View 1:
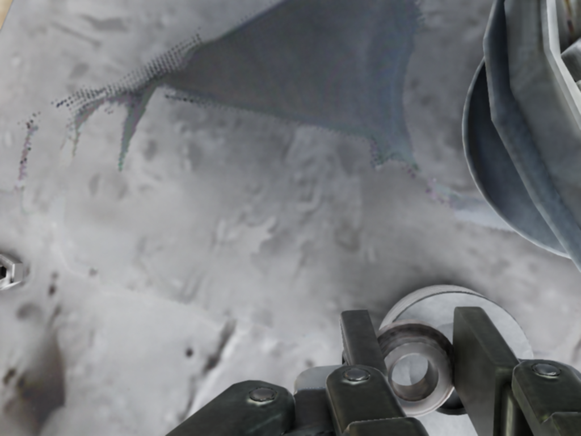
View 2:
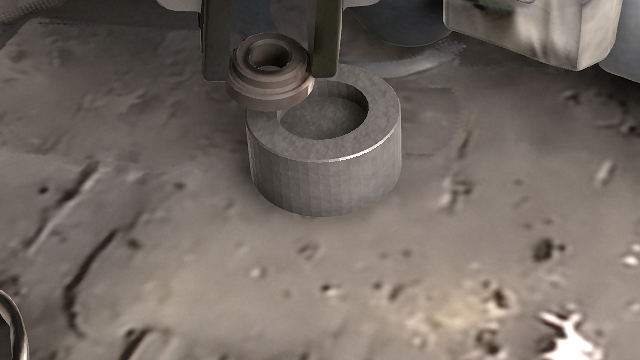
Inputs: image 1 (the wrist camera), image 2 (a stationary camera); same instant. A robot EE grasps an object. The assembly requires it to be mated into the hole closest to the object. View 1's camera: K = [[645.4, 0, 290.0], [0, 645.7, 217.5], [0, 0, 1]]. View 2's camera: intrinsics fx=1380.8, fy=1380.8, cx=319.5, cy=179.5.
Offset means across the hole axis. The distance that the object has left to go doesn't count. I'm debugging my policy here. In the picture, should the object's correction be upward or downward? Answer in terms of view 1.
Downward
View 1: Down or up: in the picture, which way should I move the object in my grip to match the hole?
down
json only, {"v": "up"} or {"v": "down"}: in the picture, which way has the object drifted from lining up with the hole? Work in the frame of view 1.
{"v": "up"}
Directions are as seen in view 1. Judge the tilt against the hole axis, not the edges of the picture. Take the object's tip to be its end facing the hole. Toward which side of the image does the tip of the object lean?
Left
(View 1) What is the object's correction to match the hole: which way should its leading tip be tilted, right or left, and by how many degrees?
Right, 5 degrees
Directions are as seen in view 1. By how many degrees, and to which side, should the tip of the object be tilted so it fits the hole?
5° to the right
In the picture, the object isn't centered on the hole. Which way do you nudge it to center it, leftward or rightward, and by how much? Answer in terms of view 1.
Rightward, 14.3 mm
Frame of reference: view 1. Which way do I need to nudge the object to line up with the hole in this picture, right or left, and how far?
Right, 14.3 mm
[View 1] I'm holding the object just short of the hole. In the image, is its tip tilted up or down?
Up
